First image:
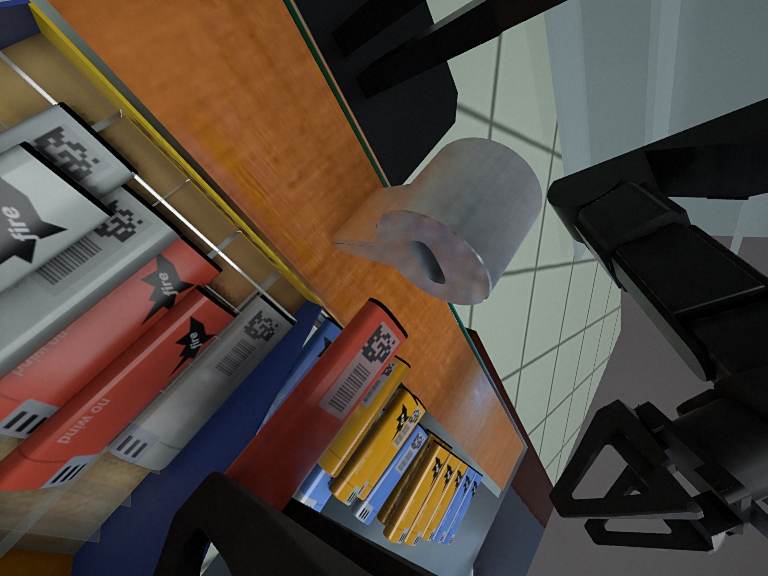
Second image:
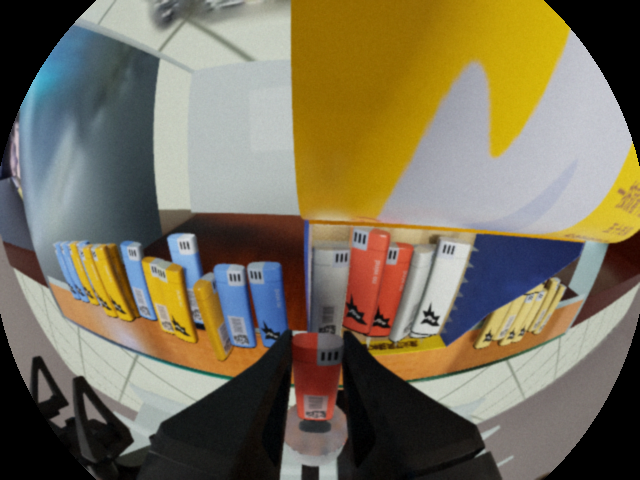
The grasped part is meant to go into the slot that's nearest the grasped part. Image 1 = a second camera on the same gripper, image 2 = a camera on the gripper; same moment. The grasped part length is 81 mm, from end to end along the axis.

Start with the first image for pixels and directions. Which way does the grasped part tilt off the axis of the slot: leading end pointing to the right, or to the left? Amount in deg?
1° right

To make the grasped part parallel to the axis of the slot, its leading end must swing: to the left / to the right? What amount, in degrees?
1° left

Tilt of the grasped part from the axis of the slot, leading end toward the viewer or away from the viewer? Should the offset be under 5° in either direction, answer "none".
none

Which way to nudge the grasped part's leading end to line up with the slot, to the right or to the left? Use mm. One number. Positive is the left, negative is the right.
0.8

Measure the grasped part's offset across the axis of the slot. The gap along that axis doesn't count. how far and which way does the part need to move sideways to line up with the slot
0.8 mm left
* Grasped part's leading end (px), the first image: (389, 317)
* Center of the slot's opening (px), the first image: (428, 263)
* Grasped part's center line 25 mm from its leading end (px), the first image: (348, 371)
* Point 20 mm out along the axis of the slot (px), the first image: (400, 299)
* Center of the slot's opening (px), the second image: (315, 426)
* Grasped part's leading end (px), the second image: (315, 414)
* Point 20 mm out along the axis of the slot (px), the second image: (315, 417)
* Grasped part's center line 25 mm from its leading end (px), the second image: (315, 398)
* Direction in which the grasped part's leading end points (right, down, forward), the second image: [-0.03, 0.94, 0.35]
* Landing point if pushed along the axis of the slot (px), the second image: (314, 427)
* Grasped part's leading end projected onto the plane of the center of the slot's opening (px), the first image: (430, 264)

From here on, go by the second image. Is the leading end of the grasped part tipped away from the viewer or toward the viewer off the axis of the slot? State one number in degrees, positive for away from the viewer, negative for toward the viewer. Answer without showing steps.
-1
